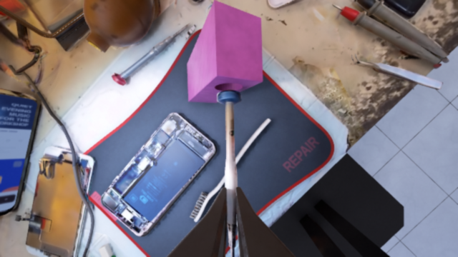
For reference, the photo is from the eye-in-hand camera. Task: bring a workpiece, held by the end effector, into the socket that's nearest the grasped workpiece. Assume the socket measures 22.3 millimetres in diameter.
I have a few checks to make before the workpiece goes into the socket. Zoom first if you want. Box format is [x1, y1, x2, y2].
[170, 60, 280, 170]
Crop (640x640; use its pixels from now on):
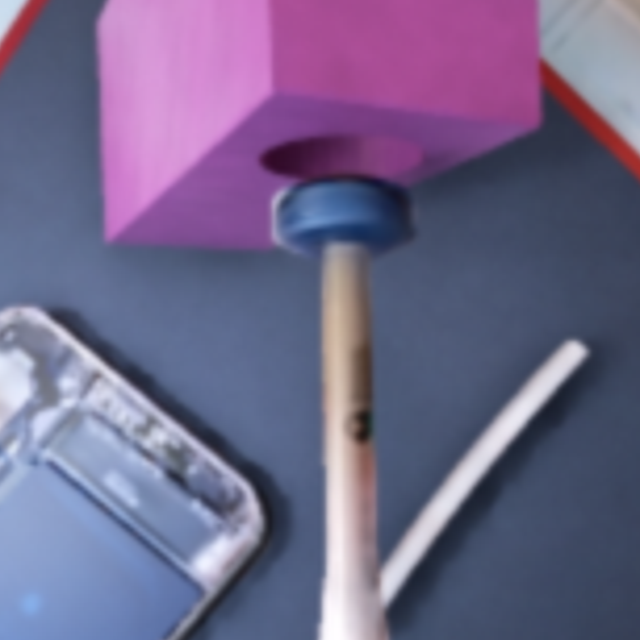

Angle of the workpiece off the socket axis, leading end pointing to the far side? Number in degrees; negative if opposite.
7

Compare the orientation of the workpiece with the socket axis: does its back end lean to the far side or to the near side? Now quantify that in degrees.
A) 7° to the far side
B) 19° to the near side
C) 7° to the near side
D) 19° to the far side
C

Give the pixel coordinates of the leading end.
(344, 189)

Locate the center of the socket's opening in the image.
(341, 160)

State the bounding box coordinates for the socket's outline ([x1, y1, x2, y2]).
[258, 134, 424, 180]

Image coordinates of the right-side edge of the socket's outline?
(425, 157)

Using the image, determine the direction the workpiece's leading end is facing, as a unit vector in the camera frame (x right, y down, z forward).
[-0.01, -0.99, 0.11]

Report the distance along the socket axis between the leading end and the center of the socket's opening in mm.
4.7 mm

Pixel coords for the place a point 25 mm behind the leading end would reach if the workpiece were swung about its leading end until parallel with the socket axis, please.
(350, 379)

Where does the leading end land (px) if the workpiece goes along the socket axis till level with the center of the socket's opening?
(343, 153)

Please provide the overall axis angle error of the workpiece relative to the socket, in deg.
7
